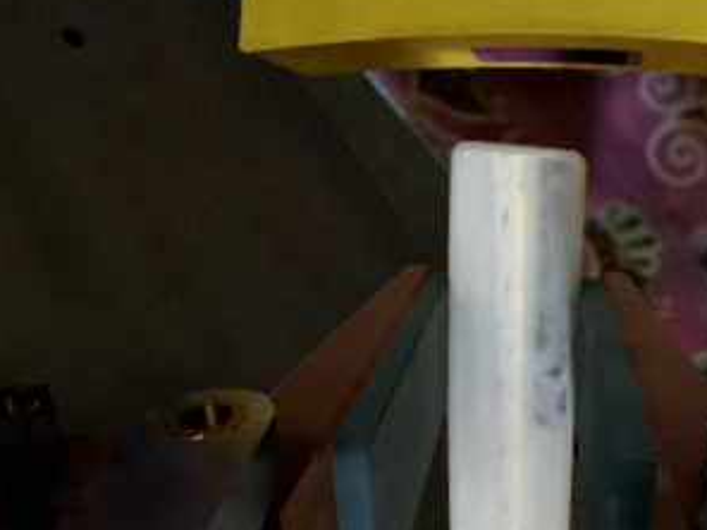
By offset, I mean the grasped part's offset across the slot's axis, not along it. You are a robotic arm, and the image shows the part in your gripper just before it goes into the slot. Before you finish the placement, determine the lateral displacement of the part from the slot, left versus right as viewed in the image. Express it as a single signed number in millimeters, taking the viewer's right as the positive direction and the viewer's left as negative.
-5.7 mm

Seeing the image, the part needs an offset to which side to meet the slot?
The right

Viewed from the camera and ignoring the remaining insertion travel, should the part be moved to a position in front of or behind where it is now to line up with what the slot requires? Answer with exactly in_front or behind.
behind

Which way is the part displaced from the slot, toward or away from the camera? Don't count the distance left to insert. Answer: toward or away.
toward

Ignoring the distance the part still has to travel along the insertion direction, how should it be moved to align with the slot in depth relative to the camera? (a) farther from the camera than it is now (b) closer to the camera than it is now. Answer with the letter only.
a
